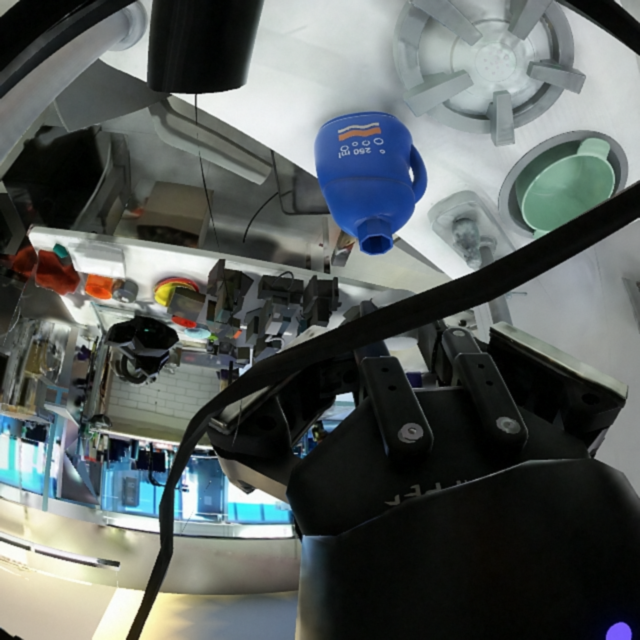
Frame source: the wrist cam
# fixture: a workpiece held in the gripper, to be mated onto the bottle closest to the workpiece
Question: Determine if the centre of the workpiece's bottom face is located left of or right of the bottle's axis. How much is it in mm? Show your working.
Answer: Leading end at (395, 300), bottle at (376, 244)
Gap along the axis ≈ 34.3 mm
Pushed straight on, it lands at (387, 246)
Its miss has a component of 10.7 px right
Scale that way ≈ 1.79 px/mm
Offset = 10.7 / 1.79 = 6.0 mm
=> Right, 6.0 mm

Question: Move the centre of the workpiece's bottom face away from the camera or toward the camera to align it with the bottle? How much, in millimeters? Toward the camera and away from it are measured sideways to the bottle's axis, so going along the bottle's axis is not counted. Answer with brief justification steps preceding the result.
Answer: Leading end at (395, 300), bottle at (376, 244)
Gap along the axis ≈ 34.3 mm
Pushed straight on, it lands at (387, 246)
Its miss has a component of 3.4 px away from the camera
Scale that way ≈ 1.09 px/mm
Offset = 3.4 / 1.09 = 3.1 mm
=> Toward, 3.1 mm

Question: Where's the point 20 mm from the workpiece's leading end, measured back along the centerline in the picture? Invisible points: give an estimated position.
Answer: (398, 337)

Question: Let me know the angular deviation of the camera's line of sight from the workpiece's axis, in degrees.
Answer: 62 degrees

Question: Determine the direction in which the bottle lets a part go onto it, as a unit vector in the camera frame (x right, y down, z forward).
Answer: [-0.02, -0.90, 0.43]

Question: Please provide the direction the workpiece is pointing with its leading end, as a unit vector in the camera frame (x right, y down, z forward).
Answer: [0.02, -0.91, 0.42]
